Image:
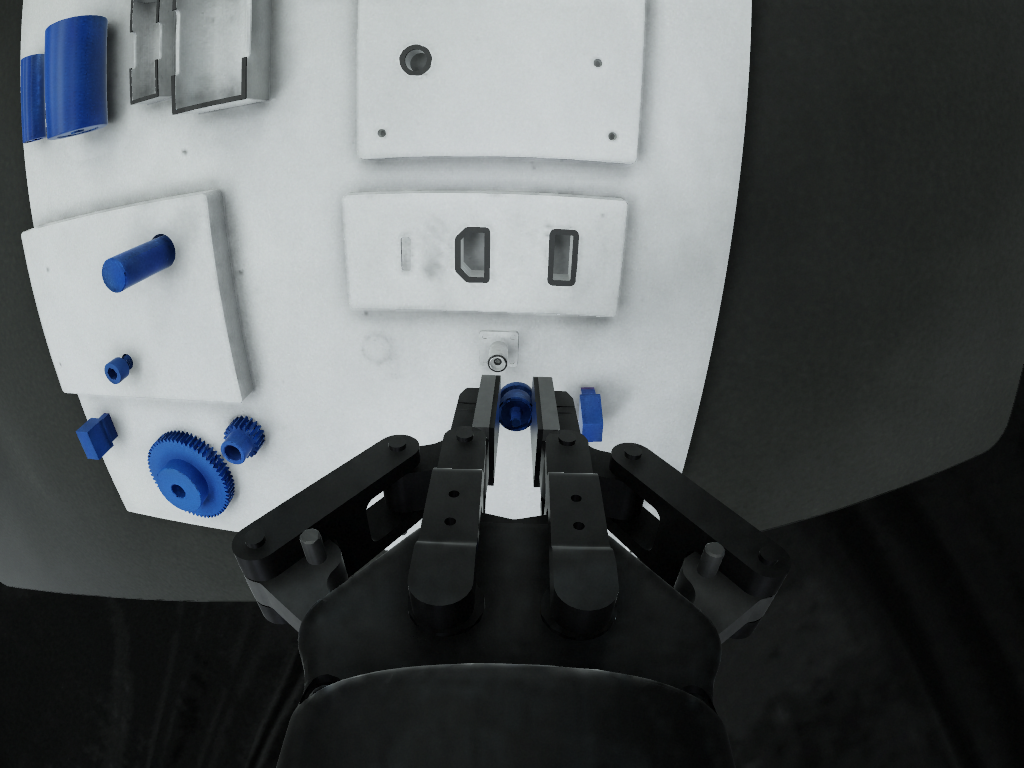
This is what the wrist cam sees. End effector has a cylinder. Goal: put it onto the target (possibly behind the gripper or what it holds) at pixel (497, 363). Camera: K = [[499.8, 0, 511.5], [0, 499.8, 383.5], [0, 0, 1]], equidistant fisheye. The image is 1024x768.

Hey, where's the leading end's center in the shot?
[516, 398]

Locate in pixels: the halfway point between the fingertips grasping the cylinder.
[515, 408]

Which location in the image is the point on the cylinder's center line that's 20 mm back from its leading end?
[516, 420]

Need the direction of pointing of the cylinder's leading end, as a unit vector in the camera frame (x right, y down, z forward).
[0.01, -0.35, 0.94]

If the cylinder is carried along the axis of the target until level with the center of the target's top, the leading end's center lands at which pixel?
[516, 368]

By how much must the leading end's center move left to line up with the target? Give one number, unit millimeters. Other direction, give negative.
8.4

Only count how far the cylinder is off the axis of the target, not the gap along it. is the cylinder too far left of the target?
no

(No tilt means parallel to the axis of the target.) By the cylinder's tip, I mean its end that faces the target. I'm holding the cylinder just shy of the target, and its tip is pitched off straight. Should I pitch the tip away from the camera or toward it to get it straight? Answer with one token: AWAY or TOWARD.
TOWARD

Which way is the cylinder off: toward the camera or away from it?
Away from the camera, 1.6 mm.
